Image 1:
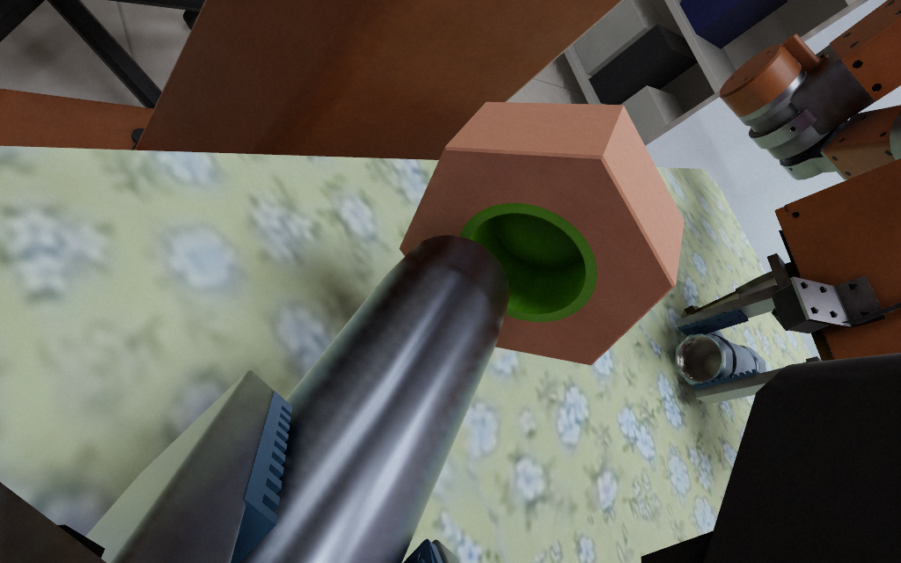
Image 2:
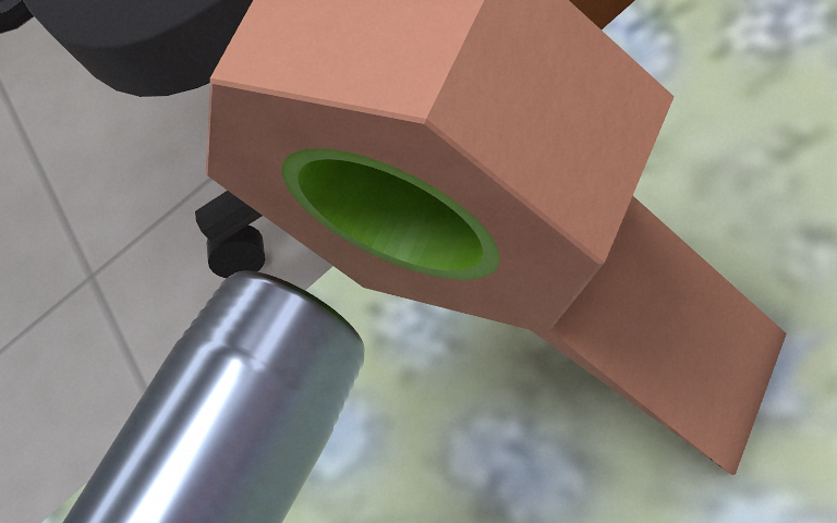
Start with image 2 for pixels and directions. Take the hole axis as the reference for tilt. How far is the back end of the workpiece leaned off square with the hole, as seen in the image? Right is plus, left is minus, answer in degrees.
-4.1°
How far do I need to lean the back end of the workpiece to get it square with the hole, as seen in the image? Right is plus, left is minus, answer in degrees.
4.1°
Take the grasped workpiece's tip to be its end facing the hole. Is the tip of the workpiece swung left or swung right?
It's swung right.
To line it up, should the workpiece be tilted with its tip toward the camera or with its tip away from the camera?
Tilt it 2.5° with its tip toward the camera.
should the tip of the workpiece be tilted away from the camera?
no
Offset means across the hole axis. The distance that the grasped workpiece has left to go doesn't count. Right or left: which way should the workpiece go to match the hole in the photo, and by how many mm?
Right, 7 mm
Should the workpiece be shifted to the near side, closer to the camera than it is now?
Yes
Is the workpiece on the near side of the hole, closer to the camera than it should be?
No
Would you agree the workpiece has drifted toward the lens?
No
